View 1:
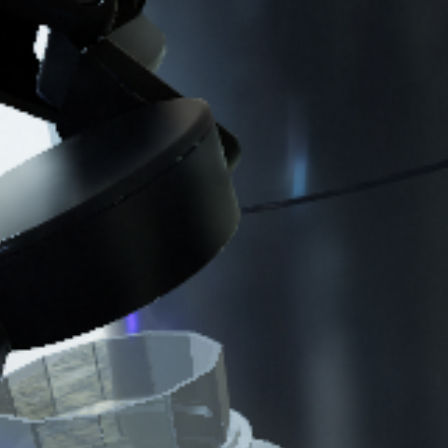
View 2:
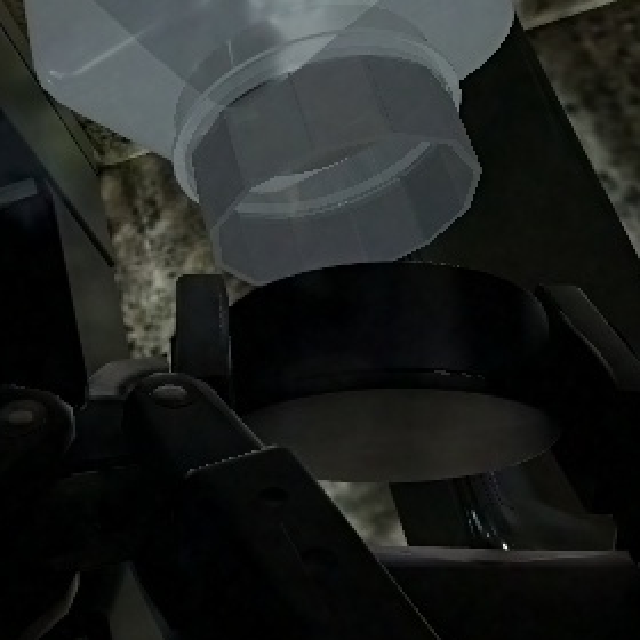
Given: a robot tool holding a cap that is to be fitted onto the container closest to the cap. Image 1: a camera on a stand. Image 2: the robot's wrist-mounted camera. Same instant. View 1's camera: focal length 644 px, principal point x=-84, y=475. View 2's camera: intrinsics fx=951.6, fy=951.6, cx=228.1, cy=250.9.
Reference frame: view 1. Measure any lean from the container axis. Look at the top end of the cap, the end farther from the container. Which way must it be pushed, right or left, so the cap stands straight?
Right

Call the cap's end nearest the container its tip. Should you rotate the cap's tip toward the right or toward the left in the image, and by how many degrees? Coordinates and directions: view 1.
Toward the left, 9°

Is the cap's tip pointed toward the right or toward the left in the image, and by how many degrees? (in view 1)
Toward the right, 9°

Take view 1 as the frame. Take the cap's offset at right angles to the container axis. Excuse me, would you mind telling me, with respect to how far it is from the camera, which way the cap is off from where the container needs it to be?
Too near the camera

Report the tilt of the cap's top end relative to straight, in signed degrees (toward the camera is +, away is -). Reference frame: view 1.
+10°

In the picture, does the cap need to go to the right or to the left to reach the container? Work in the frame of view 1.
It needs to go to the left.

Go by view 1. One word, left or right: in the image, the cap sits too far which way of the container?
right

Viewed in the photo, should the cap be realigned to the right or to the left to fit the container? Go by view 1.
Left
